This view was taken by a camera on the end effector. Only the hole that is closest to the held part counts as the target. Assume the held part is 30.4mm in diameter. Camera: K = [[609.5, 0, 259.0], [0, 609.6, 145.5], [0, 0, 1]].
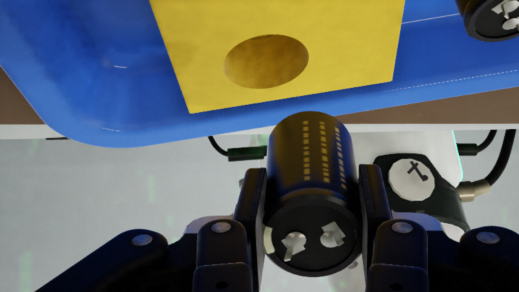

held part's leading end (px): (309, 147)
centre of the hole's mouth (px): (266, 63)
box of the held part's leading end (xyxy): [267, 109, 352, 182]
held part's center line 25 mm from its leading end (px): (311, 186)
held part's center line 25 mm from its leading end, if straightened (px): (322, 210)
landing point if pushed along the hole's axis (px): (292, 59)
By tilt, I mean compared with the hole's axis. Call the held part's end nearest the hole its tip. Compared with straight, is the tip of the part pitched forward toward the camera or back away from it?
The tip is pitched back away from the camera.
